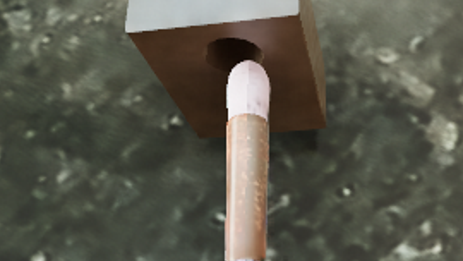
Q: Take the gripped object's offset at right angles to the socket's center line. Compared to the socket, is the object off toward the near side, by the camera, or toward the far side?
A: Toward the far side, 1.8 mm.
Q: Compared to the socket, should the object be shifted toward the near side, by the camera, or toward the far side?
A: Toward the near side, 1.8 mm.
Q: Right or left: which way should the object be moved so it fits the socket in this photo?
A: left
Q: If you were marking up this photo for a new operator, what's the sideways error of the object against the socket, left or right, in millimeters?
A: Right, 3.6 mm
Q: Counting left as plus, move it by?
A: 3.6 mm
